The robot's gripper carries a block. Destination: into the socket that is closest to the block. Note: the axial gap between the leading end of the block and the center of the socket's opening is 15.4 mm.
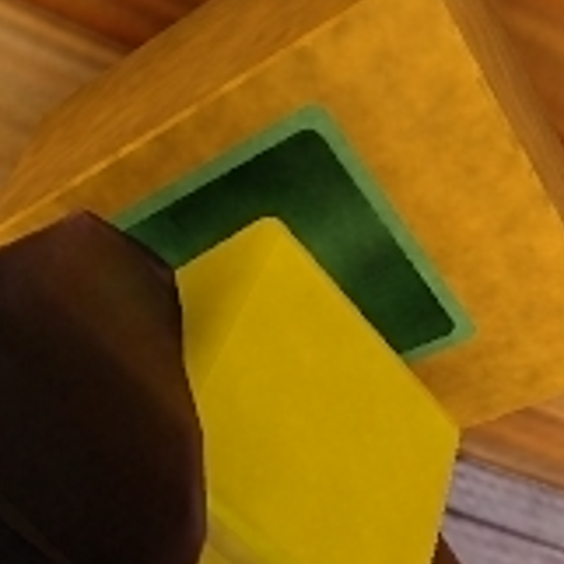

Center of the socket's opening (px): [277, 291]
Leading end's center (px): [272, 371]
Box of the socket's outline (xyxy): [86, 123, 459, 413]
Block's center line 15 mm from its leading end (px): [223, 480]
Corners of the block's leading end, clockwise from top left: [86, 320], [276, 203], [467, 424], [268, 491]
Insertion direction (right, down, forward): [0.07, -0.74, 0.67]
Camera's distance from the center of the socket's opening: 10.5 cm
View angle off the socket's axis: 41°
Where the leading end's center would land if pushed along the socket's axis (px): [285, 276]
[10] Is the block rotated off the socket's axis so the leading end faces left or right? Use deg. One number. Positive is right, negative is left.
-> 12
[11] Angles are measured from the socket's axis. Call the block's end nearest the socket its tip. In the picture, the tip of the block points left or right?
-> right
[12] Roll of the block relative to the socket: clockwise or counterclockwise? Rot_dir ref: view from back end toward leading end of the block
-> Counterclockwise
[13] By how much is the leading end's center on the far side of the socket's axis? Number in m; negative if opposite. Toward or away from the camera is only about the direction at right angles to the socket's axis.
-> -0.0025
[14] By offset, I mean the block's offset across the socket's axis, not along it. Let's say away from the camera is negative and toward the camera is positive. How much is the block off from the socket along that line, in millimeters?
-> +2.5 mm
